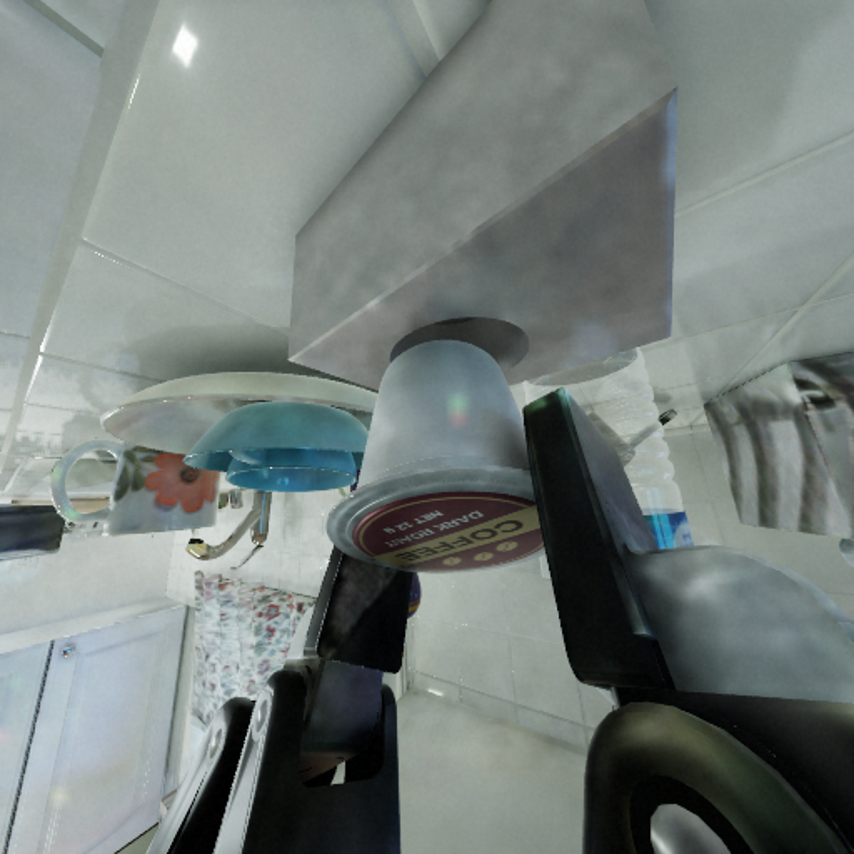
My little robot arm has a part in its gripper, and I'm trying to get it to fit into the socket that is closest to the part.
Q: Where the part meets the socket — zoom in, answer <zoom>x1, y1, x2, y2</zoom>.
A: <zoom>300, 280, 620, 600</zoom>
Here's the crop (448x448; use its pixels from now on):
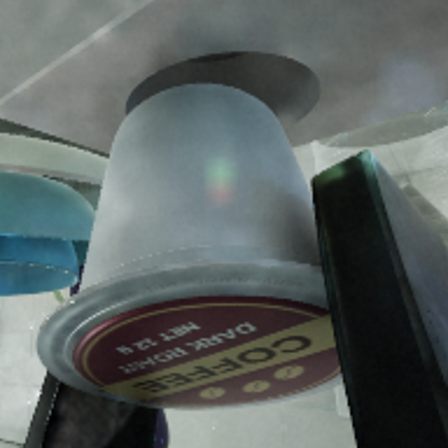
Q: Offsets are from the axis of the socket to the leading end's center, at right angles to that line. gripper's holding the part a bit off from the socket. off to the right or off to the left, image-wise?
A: to the left
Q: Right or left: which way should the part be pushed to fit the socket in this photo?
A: It should be pushed to the right.
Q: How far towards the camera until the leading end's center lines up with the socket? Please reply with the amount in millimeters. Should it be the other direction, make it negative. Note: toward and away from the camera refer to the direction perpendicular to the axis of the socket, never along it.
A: 3.0
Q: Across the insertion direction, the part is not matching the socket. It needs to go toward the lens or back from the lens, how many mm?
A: Toward the lens, 3.0 mm.
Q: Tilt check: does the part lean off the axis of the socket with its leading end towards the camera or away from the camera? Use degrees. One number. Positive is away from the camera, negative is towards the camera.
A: 27.4
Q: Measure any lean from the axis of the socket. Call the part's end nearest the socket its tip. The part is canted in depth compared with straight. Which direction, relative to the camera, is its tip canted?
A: Away from the camera
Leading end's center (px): (198, 155)
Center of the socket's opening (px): (220, 110)
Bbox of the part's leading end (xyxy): [113, 79, 283, 210]
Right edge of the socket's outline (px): (318, 99)
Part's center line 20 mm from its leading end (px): (204, 226)
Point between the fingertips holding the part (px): (218, 260)
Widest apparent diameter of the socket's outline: 197 px
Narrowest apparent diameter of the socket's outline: 93 px
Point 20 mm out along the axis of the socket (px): (229, 199)
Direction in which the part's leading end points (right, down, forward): [-0.02, -0.75, 0.66]
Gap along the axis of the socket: 8.7 mm
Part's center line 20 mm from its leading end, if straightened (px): (205, 245)
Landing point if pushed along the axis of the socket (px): (195, 119)
